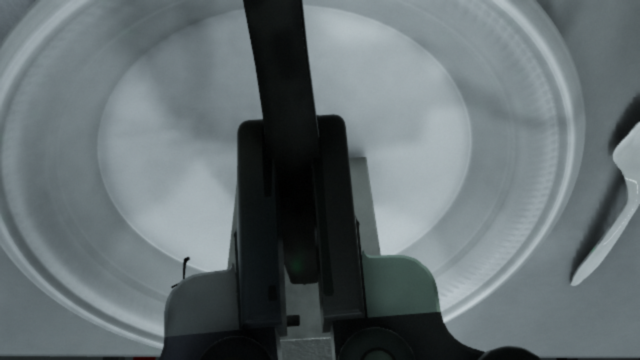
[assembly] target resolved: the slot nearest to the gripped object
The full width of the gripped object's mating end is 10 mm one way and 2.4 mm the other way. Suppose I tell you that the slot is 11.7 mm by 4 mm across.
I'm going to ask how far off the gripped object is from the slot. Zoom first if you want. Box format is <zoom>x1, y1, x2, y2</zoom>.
<zoom>230, 160, 410, 340</zoom>
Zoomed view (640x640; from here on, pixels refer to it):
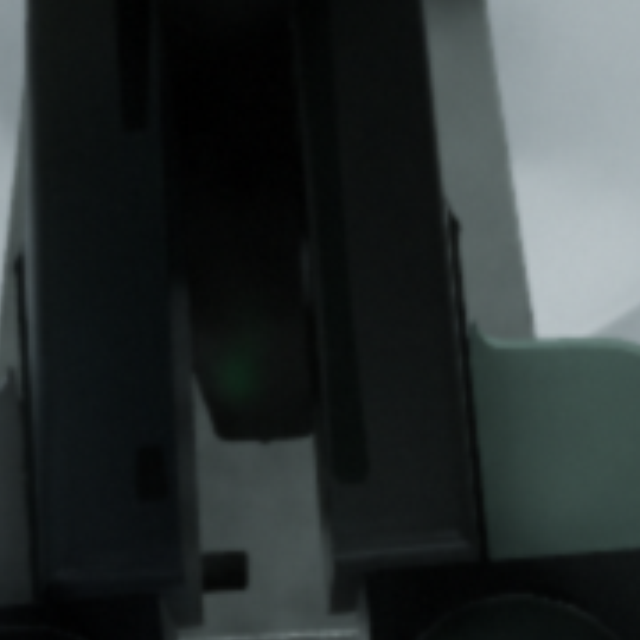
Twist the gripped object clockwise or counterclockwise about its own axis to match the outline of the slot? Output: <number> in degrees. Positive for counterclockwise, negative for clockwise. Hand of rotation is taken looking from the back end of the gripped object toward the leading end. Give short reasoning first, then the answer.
Across its leading end, its midline runs from [217, 433] to [313, 429]
Matched to the slot, that would run from [217, 434] to [313, 429]
So it's rolled about 1° clockwise
Answer: +1
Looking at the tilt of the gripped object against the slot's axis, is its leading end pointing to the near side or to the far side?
far side
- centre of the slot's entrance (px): [181, 574]
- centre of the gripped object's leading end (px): [265, 431]
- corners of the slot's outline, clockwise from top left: [115, 557], [248, 550], [248, 590], [113, 598]
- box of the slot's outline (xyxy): [113, 550, 248, 598]
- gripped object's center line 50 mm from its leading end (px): [225, 132]
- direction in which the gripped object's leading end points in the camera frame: [0.02, 0.51, 0.86]
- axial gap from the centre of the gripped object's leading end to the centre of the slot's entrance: 19.6 mm
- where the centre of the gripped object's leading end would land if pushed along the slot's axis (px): [281, 562]
